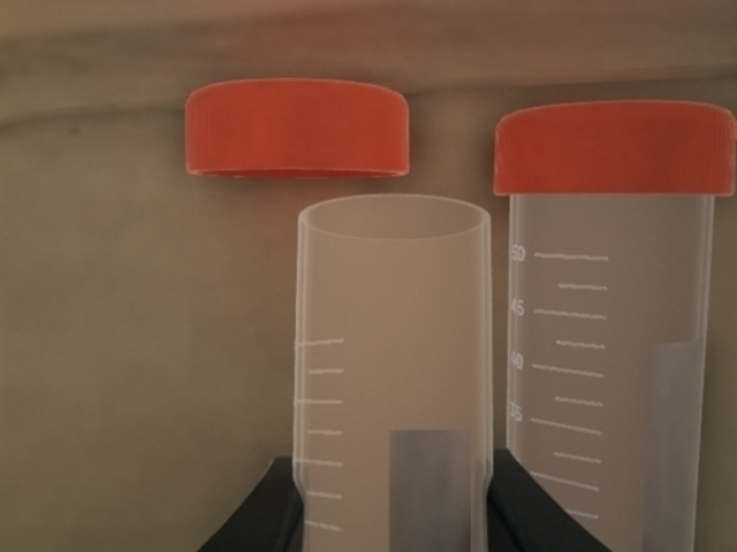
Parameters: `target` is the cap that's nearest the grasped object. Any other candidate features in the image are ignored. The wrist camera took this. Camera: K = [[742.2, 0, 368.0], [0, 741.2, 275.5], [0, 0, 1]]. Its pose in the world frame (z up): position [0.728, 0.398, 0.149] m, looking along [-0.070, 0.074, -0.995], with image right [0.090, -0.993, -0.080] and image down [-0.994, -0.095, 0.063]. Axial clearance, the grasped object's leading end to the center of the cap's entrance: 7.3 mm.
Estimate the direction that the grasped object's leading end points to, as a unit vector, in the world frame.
[0.97, 0.09, -0.23]
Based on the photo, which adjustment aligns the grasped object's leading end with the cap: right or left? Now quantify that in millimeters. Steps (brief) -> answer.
Leading end at (394, 220), cap at (299, 173)
Gap along the axis ≈ 7.3 mm
Pushed straight in, it lands at (394, 173)
Its miss has a component of 95.0 px right
Scale that way ≈ 6.34 px/mm
Offset = 95.0 / 6.34 = 15.0 mm
=> 15.0 mm left
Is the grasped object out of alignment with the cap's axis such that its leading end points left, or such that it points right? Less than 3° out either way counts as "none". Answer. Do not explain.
none
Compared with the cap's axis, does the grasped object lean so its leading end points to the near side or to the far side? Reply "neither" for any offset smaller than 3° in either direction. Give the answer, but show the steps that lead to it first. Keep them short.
If it were straight, the grasped object would be seen about 91° from end-on
It's seen about 76° from end-on
Its rear end leans 91 - 76 = 15° to the near side, so its leading end points to the far side
=> far side
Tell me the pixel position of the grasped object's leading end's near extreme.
(401, 193)
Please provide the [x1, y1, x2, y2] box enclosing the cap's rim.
[196, 168, 399, 177]
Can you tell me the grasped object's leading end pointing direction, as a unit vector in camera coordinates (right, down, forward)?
[0.01, -0.99, 0.17]
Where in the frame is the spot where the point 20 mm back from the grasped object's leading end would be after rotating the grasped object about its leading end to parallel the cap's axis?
(393, 345)
